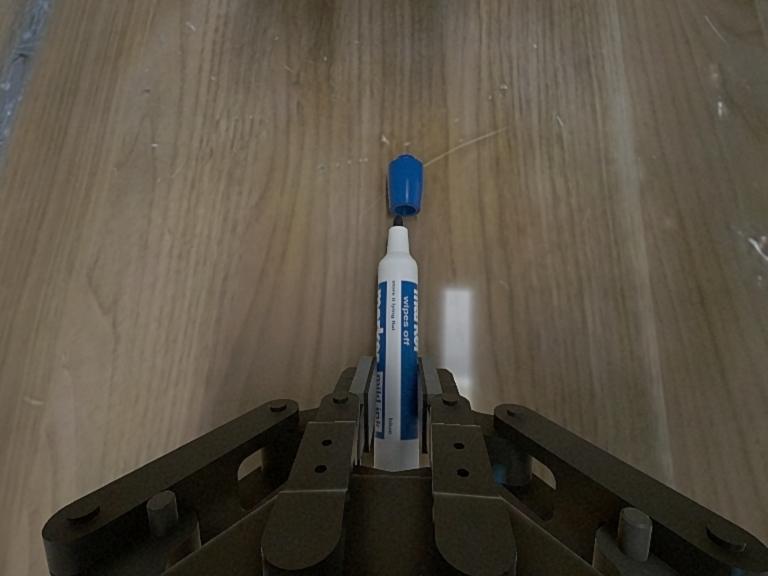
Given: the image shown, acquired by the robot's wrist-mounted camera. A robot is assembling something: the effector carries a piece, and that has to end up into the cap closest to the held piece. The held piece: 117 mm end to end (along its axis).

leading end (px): (397, 213)
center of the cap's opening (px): (405, 210)
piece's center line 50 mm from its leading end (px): (396, 315)
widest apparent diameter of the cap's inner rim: 22 px
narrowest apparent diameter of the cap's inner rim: 9 px
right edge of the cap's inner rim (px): (416, 210)
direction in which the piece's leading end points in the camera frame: [0.02, -0.97, 0.25]
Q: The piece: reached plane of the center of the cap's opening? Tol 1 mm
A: no
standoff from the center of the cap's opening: 3 mm
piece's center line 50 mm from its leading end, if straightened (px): (394, 316)
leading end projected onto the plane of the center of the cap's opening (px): (397, 208)
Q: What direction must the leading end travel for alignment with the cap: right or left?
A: right
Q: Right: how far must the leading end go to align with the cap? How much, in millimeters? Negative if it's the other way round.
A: 4
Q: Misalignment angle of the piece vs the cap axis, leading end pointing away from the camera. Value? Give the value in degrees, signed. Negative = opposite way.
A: 1
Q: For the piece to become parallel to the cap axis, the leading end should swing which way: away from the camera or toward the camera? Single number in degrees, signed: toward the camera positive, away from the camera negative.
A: 1
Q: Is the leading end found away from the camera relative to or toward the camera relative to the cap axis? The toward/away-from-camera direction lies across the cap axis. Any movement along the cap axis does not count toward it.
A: toward
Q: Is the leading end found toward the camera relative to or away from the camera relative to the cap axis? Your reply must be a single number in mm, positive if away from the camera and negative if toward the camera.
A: -3
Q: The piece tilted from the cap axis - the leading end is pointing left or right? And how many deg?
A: left, 1°
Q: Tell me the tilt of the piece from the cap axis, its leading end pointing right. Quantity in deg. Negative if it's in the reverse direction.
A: -1
